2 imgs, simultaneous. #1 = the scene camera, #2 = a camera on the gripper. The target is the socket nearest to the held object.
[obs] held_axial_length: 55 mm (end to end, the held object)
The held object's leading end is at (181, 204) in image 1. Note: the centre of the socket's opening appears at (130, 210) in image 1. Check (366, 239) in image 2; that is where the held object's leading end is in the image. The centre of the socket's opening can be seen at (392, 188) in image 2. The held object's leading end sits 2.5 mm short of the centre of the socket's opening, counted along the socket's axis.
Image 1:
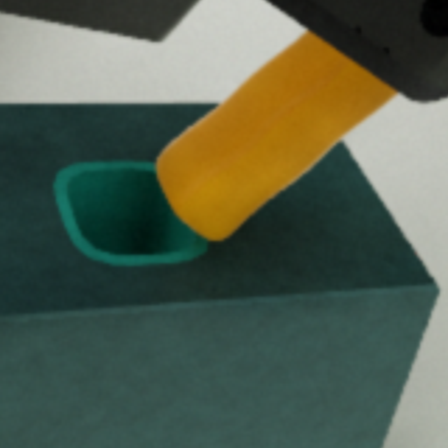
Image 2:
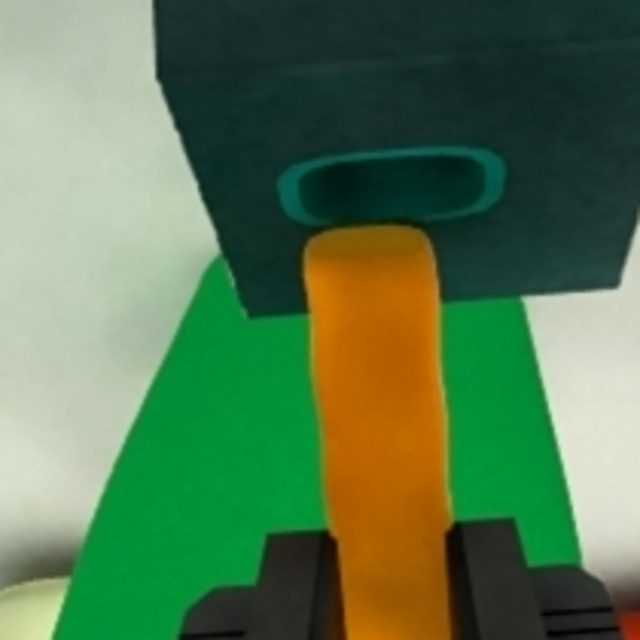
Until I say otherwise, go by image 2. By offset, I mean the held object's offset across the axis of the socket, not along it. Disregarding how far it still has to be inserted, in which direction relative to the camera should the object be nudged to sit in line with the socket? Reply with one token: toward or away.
toward

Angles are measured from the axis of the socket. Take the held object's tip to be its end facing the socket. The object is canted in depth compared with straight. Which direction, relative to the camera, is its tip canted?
Toward the camera
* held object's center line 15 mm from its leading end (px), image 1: (284, 118)
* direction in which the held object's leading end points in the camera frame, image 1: [-0.76, 0.64, 0.14]
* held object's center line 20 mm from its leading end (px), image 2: (383, 449)
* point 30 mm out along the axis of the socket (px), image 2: (420, 546)
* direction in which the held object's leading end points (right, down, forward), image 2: [-0.07, -0.91, -0.40]
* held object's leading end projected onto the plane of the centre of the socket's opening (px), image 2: (364, 212)
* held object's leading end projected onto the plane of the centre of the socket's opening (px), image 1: (178, 222)
